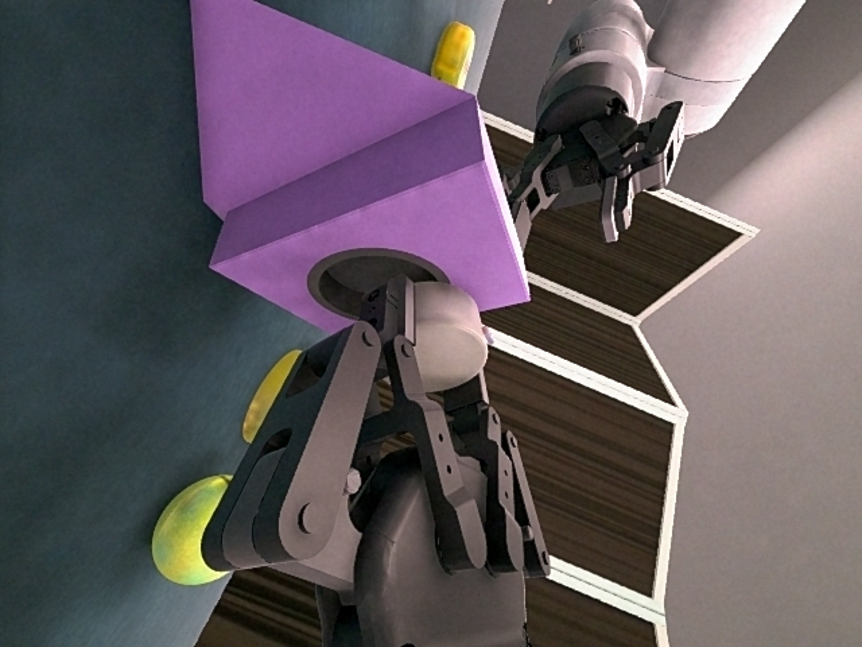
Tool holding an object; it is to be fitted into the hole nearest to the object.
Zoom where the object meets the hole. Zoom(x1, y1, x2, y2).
zoom(270, 110, 580, 420)
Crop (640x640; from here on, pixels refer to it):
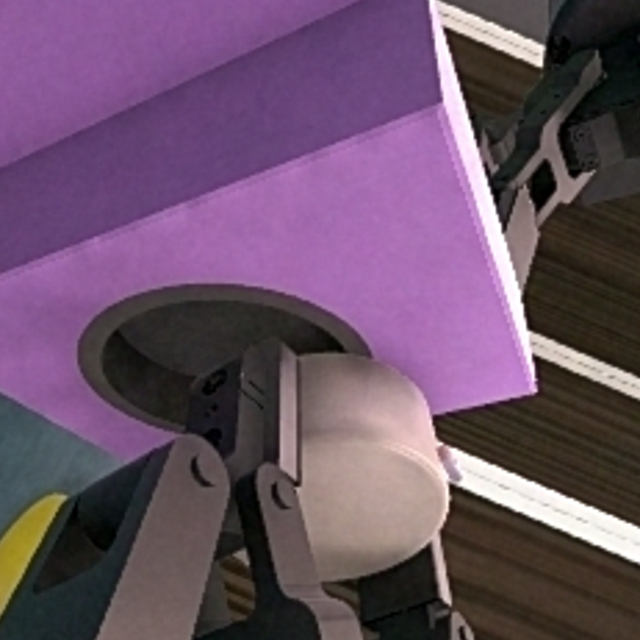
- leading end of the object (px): (323, 435)
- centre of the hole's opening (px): (230, 377)
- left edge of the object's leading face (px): (215, 436)
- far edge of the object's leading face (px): (318, 501)
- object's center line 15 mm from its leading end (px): (328, 481)
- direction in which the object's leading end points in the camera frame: [-0.08, -0.73, 0.68]
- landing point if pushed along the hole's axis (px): (323, 407)
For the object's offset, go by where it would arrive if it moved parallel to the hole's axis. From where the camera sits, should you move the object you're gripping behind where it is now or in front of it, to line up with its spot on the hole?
In front
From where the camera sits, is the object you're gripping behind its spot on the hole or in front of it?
Behind
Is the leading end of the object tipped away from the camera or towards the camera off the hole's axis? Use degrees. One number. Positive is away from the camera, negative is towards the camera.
+17
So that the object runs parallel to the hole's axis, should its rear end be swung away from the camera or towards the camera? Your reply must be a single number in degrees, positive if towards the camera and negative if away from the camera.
-17
